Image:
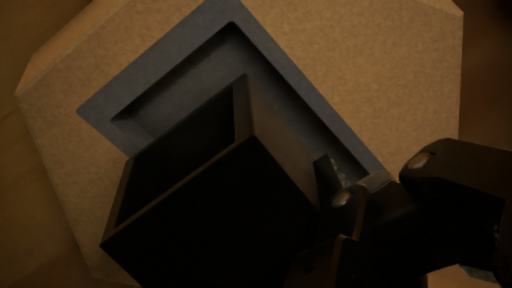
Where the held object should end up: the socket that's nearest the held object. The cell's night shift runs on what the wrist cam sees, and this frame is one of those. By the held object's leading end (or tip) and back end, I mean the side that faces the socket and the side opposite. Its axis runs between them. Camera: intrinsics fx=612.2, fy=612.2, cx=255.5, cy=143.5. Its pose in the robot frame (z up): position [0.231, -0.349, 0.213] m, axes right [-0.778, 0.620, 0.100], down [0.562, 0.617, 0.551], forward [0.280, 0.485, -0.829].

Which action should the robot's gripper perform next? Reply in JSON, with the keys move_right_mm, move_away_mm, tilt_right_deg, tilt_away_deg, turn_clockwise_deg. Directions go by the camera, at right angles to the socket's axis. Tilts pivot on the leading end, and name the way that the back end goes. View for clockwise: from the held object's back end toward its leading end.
{"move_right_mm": 0.2, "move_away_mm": -8.2, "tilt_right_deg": 1, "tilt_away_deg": 9, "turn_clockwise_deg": -3}

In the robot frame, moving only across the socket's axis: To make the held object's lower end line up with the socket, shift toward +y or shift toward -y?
-y

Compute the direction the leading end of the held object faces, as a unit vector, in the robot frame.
[0.07, 0.14, -0.99]

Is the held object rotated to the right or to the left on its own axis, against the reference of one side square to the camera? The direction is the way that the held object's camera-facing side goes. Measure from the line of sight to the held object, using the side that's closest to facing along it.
Left

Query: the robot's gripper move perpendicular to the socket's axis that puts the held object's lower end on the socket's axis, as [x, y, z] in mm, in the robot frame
[-4.3, -7.0, 0.0]

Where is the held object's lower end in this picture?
(267, 213)

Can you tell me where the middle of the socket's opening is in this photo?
(258, 160)

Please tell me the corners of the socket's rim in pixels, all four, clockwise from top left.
(107, 119), (232, 19), (389, 195), (277, 266)

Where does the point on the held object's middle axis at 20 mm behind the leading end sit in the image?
(273, 250)

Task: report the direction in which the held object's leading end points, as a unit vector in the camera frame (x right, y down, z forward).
[-0.07, -0.42, 0.90]

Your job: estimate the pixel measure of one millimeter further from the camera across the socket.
2.5

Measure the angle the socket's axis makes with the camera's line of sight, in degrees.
36°

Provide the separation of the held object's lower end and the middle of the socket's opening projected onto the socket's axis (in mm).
17.1 mm

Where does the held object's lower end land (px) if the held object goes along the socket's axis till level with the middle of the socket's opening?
(261, 180)
